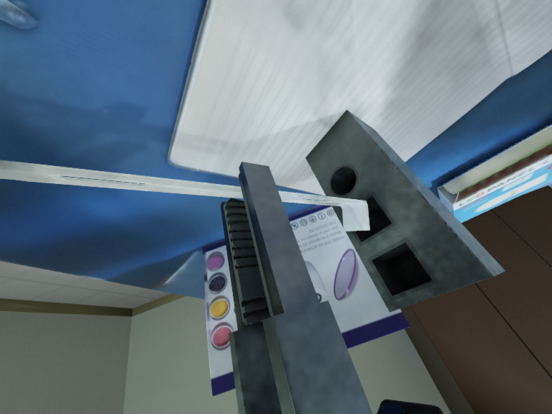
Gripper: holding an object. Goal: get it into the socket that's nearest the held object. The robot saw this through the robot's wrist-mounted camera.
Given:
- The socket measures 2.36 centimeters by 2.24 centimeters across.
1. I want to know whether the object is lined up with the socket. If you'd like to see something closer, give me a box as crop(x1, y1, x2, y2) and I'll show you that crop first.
crop(260, 110, 420, 270)
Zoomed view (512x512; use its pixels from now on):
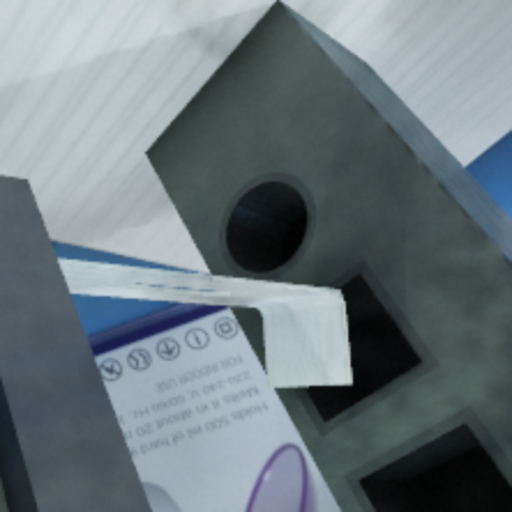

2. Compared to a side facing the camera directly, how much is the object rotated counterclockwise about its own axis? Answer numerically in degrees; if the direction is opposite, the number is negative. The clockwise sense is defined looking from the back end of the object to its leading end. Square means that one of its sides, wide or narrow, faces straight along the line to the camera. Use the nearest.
7.5

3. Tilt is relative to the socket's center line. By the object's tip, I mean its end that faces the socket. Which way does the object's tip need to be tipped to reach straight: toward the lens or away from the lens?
Away from the lens, by 5.8°.

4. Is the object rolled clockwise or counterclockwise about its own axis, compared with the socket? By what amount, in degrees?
clockwise, 30.0°

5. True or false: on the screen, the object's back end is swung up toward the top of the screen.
False

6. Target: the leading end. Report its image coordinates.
[305, 341]

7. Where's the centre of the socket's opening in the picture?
[342, 348]

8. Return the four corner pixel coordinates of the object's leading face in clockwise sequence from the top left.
[264, 304], [343, 289], [352, 384], [270, 387]

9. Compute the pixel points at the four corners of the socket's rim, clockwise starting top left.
[275, 337], [359, 273], [422, 361], [324, 423]

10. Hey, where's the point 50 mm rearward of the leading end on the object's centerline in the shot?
[100, 332]

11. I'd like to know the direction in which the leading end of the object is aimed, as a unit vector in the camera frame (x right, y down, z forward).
[0.86, 0.05, 0.52]

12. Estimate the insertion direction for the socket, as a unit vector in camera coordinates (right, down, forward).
[0.79, 0.13, 0.60]

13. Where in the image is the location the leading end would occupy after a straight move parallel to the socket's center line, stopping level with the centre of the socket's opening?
[338, 347]
